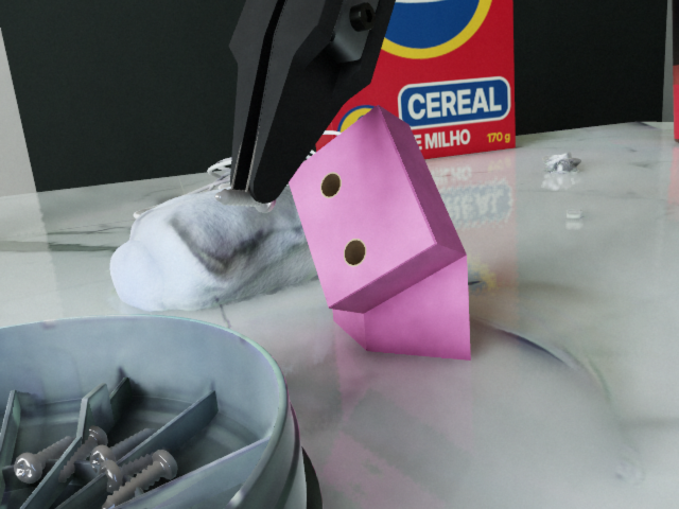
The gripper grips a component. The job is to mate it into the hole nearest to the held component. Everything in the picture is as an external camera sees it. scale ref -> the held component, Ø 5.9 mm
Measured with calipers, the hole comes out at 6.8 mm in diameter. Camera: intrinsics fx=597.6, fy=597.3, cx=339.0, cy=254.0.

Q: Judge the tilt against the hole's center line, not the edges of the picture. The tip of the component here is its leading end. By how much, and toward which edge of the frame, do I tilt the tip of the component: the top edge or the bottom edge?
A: 11° toward the bottom edge
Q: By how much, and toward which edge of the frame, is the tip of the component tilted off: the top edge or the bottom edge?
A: 11° toward the top edge
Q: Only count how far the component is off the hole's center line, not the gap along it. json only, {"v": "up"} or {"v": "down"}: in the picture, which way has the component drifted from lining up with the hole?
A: {"v": "up"}
